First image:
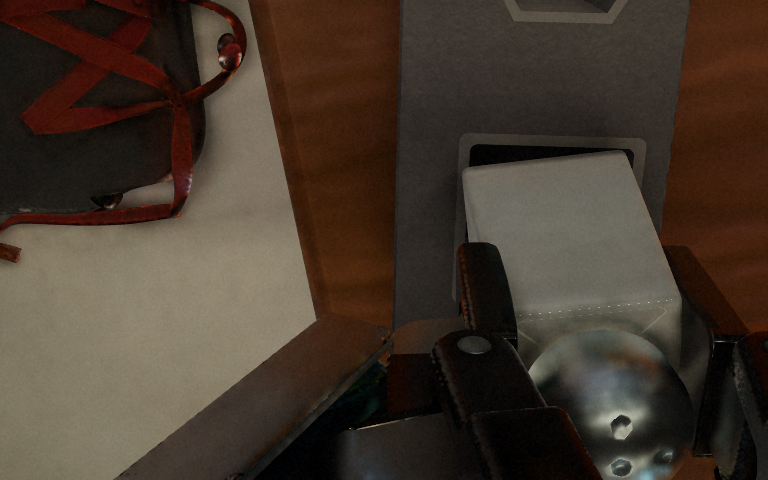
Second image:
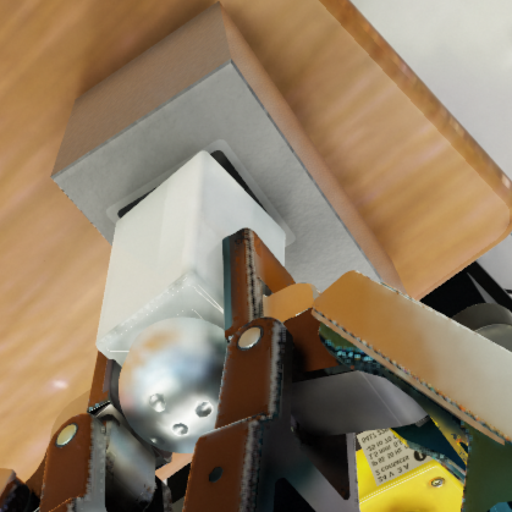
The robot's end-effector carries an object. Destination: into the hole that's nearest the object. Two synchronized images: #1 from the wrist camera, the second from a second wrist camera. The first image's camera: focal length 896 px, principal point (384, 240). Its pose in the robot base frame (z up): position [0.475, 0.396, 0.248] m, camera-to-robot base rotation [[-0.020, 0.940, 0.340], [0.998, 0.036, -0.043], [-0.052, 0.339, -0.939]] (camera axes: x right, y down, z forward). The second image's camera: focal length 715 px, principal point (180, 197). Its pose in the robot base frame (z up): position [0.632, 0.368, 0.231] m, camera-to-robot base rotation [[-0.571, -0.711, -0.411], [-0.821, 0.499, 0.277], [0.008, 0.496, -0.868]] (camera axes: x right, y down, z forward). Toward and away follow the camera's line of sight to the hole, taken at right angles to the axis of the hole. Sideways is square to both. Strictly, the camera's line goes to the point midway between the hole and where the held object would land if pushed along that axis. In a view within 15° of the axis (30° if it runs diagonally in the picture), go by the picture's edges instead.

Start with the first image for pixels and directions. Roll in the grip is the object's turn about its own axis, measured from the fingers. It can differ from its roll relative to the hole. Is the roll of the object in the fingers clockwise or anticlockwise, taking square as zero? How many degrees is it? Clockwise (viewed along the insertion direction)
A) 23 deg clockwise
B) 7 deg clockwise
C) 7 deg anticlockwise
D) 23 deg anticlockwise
C
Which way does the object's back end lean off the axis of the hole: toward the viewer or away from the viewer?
Away
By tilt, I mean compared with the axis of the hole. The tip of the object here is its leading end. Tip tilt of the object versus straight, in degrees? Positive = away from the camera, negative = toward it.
-6°
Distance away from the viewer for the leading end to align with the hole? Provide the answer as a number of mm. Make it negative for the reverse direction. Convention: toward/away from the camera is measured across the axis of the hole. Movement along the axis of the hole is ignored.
-0.7
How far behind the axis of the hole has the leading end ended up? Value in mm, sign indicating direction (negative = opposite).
0.7
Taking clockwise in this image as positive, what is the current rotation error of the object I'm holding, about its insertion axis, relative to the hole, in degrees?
-9°
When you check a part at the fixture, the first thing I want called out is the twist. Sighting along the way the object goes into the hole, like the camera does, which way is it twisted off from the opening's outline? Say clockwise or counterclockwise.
counterclockwise
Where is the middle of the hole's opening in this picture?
(545, 223)
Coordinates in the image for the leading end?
(546, 229)
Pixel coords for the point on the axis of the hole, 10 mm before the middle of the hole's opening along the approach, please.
(551, 238)
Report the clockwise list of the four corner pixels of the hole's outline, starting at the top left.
(470, 143), (634, 149), (617, 299), (462, 293)
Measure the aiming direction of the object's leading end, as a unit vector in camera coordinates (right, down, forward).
[0.03, -0.44, 0.90]
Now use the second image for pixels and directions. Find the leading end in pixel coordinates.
(200, 227)
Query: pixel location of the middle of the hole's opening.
(201, 225)
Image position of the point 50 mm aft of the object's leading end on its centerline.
(189, 333)
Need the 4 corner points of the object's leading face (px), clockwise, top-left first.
(114, 222), (204, 146), (287, 232), (196, 300)
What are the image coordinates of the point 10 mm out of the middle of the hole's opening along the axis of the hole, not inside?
(203, 245)
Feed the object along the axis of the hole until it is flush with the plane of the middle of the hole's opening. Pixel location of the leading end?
(200, 224)
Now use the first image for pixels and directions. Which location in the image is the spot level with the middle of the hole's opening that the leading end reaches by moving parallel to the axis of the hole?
(545, 227)
